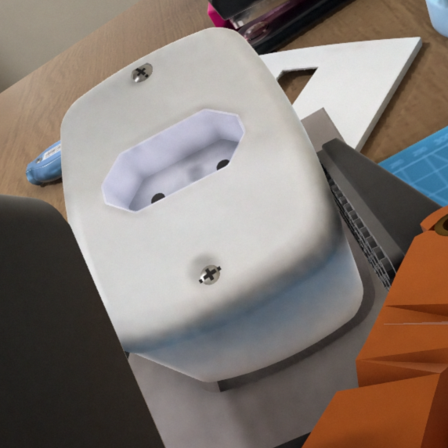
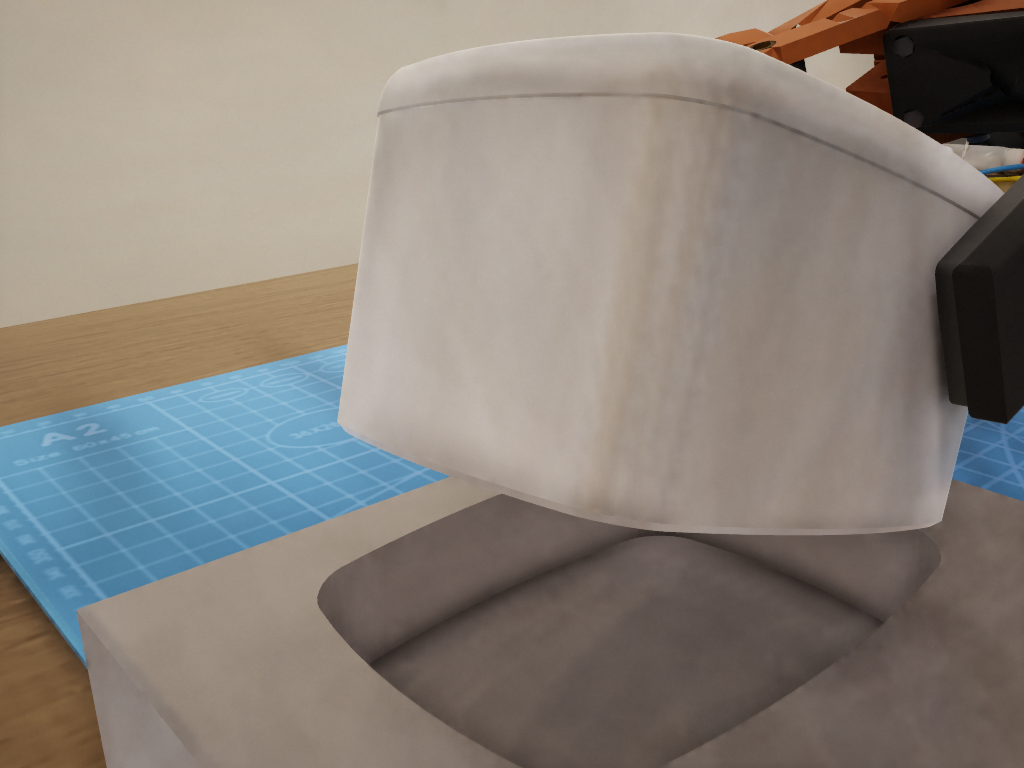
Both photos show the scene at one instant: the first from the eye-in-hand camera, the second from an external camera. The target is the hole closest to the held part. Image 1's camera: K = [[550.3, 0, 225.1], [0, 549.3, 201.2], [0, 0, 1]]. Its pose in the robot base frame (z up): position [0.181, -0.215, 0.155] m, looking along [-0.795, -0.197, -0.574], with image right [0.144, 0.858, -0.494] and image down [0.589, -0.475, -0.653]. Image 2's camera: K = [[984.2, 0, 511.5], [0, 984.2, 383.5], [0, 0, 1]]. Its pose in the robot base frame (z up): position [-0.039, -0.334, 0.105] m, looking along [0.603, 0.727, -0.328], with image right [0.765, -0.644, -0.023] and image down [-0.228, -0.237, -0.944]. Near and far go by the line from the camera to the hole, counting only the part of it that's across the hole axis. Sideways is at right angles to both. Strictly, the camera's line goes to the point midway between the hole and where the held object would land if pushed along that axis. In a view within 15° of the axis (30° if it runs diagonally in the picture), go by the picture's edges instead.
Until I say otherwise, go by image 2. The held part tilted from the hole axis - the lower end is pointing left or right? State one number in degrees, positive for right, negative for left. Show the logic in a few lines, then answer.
Lower end at (648, 476)
30 mm back along its center line: (689, 260)
If it were straight, that would be at (654, 261)
The difference has a component of 37.1 px right
At about 7.72 px/mm, that's 37.1 / 7.72 = 4.8 mm
Its top leans asin(4.8 / 30) = 9° that way, so its lower end points left
Answer: -9

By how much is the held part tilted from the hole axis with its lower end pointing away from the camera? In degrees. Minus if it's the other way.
-17

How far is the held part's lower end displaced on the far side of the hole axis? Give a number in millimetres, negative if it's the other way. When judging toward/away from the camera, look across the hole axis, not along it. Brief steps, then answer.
Image 2: lower end at (648, 476), hole at (636, 566)
Image 1: lower end at (237, 240), hole at (258, 262)
Let g be the gap along the axis, d the offset away from image 2's camera, and s the offset to the right in image 2
s ≈ 1.4 mm
In image 2 it looks 12.1 mm out along the axis: 0.87 g + 0.49 d = 12.1
In image 1 it looks 9.2 mm out along the axis: 0.74 g - 0.6 d - 0.3 s = 9.2
Solving: g = 13.5 mm, d = 0.7 mm
Answer: 0.7
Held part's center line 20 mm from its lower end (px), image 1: (213, 211)
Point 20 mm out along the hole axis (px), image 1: (228, 223)
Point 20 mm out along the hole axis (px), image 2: (639, 434)
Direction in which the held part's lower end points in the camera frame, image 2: [-0.18, 0.98, 0.06]
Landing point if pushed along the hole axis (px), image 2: (646, 564)
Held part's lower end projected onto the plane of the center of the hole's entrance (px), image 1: (258, 266)

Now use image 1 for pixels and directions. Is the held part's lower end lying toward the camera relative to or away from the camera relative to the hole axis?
Toward
